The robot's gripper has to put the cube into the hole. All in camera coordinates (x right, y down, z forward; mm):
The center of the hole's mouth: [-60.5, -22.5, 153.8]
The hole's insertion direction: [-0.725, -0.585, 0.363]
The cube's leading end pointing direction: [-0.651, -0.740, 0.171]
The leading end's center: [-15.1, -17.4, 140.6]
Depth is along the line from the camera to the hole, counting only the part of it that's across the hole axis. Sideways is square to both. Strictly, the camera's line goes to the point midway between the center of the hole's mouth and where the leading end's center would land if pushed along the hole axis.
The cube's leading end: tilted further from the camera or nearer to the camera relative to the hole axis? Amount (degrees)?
12° nearer
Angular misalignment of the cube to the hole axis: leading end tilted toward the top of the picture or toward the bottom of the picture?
up
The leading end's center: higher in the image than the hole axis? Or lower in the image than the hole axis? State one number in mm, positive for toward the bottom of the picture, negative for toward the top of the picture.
-24.5
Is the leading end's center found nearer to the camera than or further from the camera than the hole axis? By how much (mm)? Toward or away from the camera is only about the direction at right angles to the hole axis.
0.0 mm
